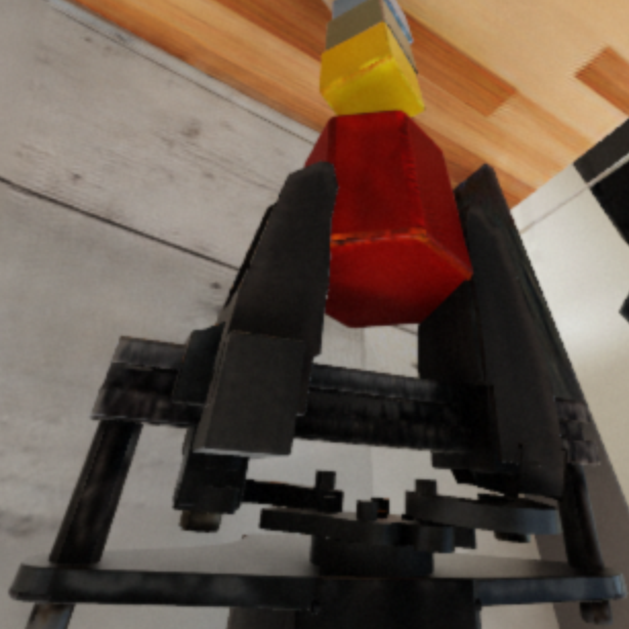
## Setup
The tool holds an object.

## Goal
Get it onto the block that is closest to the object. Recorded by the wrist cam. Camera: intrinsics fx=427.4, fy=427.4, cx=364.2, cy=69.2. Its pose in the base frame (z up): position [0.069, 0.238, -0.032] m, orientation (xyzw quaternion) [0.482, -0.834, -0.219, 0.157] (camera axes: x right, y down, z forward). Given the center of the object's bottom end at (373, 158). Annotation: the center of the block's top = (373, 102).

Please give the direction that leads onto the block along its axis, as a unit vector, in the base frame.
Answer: [0.00, 0.00, -1.00]
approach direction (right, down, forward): [-0.05, -0.52, 0.86]
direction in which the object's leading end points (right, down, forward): [-0.03, -0.56, 0.83]
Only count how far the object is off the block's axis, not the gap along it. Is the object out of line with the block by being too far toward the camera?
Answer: No
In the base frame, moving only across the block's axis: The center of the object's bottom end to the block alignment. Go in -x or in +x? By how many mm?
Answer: +x, 1 mm
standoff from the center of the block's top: 26 mm
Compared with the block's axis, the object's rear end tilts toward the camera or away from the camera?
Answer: away
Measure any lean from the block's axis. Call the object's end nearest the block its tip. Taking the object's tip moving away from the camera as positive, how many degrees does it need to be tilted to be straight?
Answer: 3°
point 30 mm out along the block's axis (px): (380, 161)
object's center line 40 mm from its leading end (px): (381, 284)
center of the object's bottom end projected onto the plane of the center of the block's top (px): (368, 107)
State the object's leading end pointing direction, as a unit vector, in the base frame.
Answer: [0.04, -0.05, -1.00]
